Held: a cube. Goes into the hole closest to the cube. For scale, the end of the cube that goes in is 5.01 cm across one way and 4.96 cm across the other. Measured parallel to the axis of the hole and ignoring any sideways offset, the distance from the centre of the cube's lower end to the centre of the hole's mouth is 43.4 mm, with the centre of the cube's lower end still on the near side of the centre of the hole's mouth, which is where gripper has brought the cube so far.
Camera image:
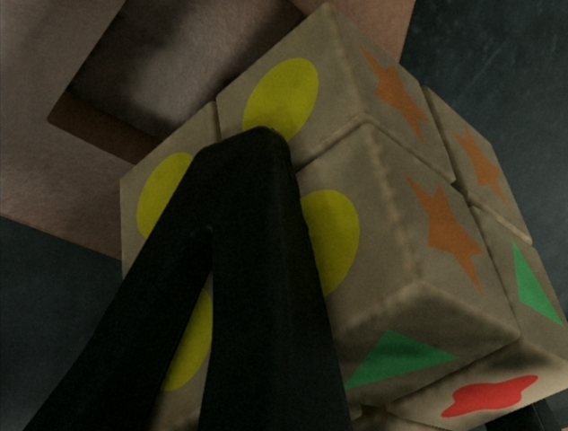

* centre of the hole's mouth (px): (213, 81)
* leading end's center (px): (314, 154)
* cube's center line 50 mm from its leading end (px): (373, 415)
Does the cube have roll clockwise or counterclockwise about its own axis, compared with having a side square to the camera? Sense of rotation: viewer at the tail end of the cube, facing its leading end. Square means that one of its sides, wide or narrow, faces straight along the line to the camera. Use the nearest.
counterclockwise
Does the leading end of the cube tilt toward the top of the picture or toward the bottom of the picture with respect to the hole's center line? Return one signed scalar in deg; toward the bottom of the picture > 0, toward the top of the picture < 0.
-18
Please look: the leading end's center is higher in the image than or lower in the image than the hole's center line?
higher
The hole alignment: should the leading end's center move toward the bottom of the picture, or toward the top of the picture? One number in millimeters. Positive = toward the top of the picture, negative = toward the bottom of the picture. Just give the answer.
-2
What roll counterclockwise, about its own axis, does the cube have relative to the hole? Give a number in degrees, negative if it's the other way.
0
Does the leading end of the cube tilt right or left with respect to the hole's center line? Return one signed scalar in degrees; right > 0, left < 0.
15
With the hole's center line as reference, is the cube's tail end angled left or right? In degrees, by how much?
left, 15 degrees
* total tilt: 24 degrees
